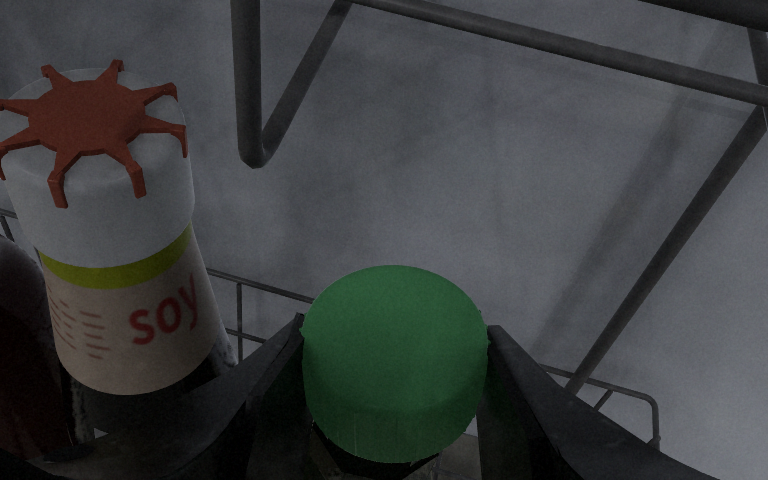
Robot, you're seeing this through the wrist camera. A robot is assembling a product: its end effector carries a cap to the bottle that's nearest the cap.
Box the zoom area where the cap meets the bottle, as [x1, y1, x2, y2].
[260, 220, 520, 480]
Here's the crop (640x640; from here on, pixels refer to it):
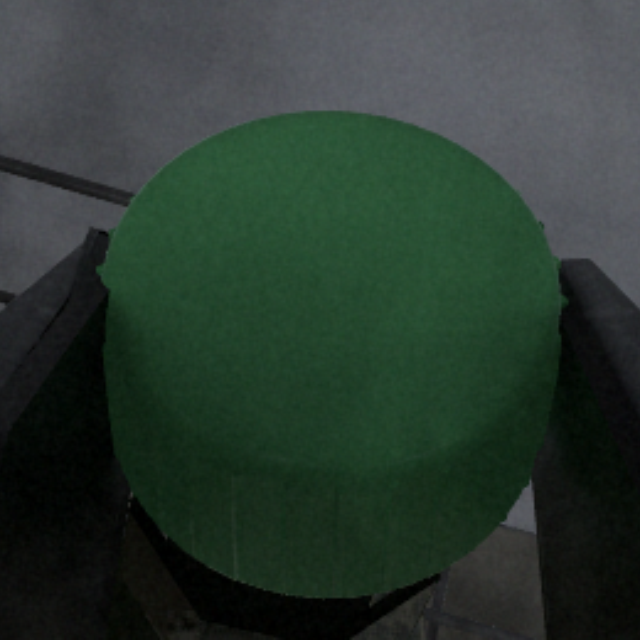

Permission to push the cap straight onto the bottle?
Not yet. Tilt the cap's top 8° to the right and 3° toward the viewer, pivoting on its bottom. Then push it straight on.

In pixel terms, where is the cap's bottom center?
(325, 399)

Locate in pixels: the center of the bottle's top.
(297, 484)

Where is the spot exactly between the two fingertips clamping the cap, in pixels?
(333, 238)

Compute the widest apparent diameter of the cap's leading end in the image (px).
435 px

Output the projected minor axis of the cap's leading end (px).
370 px

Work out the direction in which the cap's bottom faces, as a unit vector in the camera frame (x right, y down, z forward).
[-0.01, 0.72, 0.70]

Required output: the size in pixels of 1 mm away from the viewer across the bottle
9.9

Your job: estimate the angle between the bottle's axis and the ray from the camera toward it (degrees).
26°

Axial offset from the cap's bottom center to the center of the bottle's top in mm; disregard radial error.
18 mm

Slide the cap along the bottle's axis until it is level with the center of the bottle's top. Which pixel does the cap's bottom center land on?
(298, 492)

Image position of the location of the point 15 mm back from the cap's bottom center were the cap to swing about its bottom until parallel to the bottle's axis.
(353, 307)
